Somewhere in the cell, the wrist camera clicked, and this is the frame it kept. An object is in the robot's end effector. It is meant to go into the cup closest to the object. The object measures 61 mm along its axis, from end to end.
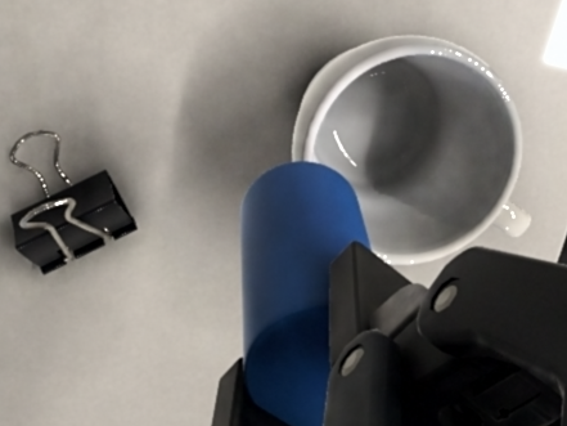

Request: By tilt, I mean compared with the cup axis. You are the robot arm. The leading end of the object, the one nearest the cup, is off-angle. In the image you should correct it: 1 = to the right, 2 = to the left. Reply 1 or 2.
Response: 2

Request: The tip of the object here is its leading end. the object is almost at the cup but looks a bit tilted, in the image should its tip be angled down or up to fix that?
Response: its tip should be angled down.

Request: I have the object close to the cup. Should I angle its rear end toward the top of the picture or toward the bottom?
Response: Top

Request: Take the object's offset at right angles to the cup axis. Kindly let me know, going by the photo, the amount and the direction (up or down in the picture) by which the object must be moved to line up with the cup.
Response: Up, 7 mm

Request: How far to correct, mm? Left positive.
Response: -35 mm

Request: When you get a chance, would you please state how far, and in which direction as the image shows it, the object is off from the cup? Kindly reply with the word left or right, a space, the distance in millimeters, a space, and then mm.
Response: left 35 mm
